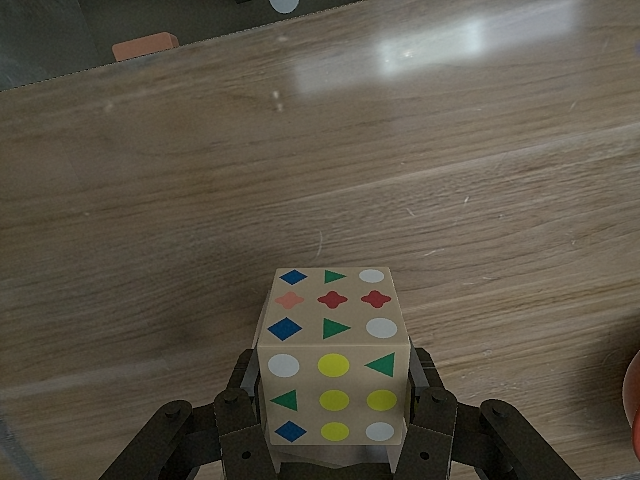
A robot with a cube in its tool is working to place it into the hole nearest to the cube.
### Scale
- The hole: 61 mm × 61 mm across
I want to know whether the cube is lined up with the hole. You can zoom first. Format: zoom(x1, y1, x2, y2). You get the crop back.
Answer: zoom(180, 200, 460, 480)
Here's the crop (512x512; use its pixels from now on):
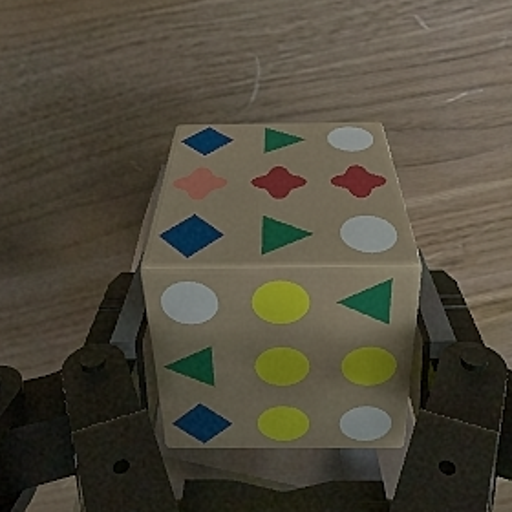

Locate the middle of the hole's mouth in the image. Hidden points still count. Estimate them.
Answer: (268, 381)

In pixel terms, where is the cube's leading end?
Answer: (282, 352)

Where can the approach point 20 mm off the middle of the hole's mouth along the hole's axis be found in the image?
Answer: (291, 328)

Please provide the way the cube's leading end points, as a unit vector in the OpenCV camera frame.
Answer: [0.03, 0.90, 0.44]

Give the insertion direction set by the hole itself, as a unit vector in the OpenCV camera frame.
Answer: [-0.32, 0.89, 0.33]

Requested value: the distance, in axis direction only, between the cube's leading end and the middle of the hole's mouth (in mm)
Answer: 14.9

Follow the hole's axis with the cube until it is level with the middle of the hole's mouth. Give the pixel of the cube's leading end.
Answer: (265, 392)

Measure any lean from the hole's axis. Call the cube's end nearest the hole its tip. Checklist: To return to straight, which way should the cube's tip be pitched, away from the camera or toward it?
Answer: The tip should be pitched 13° toward the camera.

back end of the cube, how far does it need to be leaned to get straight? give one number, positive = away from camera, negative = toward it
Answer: +13°

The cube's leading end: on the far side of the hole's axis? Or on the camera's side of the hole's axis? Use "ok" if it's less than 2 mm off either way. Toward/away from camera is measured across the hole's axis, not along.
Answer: camera's side

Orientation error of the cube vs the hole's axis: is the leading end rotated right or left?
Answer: right

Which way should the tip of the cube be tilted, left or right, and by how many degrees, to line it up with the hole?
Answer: Left, 17 degrees

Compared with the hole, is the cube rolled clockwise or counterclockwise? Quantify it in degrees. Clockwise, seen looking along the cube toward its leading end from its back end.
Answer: 2° clockwise

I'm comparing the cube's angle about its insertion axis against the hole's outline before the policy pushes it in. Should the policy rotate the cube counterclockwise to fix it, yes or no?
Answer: Yes.
